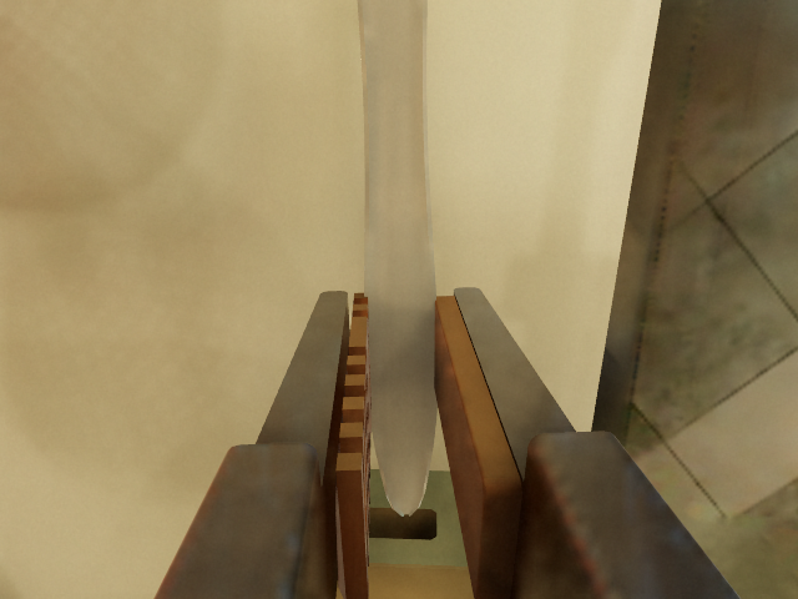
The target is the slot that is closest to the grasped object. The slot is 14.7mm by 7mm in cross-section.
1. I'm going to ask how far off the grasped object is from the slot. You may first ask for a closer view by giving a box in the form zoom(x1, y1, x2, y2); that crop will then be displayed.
zoom(190, 249, 540, 599)
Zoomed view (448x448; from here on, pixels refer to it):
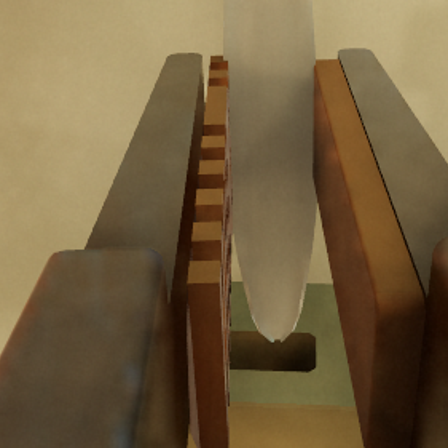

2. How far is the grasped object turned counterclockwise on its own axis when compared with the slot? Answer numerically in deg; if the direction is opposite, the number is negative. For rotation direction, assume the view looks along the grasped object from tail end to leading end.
8

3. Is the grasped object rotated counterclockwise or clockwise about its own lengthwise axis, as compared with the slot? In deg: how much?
counterclockwise, 8 deg

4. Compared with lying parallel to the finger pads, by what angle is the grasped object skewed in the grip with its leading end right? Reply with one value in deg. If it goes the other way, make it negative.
1

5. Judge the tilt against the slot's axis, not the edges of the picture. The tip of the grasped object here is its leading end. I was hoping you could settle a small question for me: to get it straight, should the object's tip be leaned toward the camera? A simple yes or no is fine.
No

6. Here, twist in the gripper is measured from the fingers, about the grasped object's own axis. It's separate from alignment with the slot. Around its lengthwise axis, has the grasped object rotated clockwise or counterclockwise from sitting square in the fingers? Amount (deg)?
counterclockwise, 2 deg

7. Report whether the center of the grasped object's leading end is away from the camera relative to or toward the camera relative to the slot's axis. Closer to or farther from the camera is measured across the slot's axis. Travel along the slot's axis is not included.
toward

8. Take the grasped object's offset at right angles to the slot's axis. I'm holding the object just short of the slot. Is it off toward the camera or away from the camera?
It's off toward the camera.
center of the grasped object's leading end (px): (276, 335)
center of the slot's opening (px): (264, 350)
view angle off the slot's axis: 43 deg
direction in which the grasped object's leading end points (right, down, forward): [0.03, 0.95, 0.30]
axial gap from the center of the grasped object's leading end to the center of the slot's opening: 7 mm
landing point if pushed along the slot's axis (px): (277, 376)
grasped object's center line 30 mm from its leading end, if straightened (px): (270, 133)
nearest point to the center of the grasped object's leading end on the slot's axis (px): (263, 309)
